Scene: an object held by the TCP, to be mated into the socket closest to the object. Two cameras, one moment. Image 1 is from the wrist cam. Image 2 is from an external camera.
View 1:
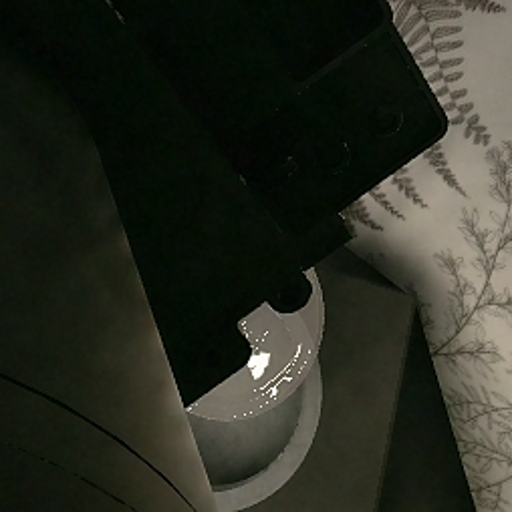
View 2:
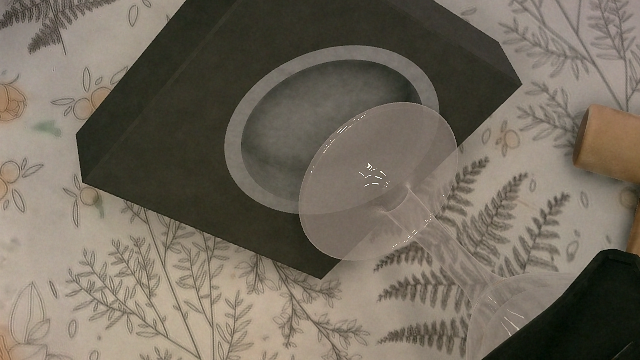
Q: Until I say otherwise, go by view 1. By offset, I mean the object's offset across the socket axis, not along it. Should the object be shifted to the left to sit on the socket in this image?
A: Yes

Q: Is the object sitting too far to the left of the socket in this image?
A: No

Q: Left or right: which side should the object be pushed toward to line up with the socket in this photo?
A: left

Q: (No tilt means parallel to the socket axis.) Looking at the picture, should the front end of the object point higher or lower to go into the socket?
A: higher

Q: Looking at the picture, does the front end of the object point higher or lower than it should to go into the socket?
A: lower

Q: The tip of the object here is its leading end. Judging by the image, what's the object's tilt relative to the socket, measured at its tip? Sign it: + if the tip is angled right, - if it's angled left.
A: 14°

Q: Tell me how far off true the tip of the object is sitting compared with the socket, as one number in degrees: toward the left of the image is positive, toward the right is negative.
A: -14°

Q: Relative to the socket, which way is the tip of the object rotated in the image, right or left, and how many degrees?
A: Right, 14 degrees

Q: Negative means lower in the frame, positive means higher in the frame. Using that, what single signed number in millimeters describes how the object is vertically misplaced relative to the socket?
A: +20.2 mm
